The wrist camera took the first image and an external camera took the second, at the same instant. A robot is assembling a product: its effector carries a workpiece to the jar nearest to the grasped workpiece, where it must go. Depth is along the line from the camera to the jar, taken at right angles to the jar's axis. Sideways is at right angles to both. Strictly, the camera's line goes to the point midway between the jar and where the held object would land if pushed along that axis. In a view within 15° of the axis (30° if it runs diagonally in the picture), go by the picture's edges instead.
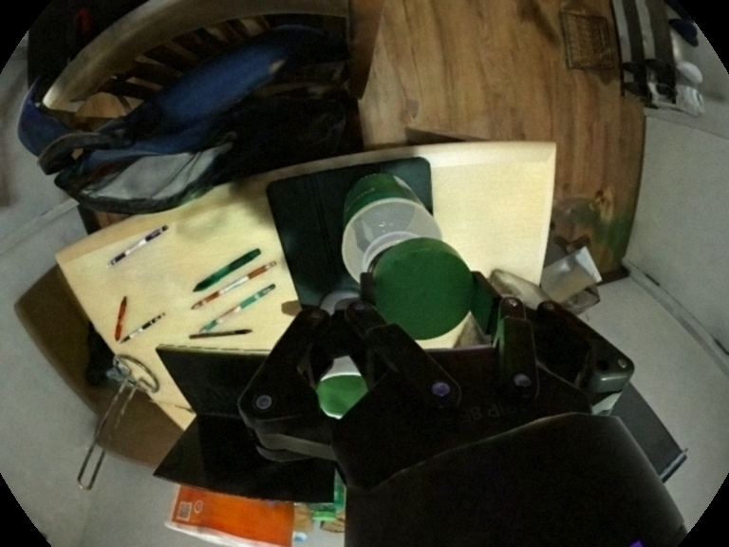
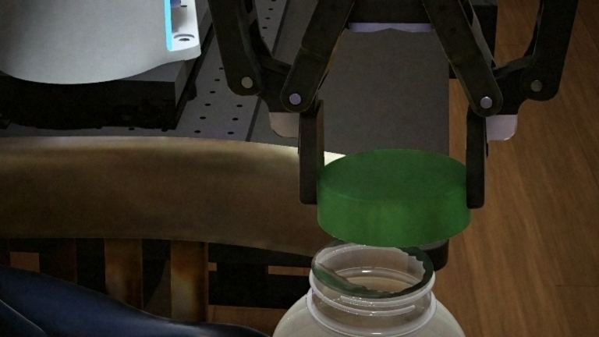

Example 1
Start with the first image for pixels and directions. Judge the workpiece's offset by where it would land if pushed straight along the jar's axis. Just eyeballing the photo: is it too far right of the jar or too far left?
It's too far right.

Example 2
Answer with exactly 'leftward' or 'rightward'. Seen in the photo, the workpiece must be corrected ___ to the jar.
leftward

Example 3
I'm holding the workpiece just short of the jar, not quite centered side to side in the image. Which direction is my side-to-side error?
Rightward.

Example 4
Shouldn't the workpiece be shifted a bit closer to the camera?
No

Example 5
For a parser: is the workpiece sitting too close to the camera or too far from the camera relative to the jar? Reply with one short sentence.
It is too close to the camera.

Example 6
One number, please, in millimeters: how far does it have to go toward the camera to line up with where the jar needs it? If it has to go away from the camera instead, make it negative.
-3.0 mm

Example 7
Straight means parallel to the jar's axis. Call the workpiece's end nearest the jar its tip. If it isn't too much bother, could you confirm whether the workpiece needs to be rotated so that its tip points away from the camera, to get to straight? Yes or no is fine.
No

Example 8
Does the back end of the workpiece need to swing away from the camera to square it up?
Yes

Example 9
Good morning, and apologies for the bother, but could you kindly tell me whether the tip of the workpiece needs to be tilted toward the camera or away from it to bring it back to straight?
Toward
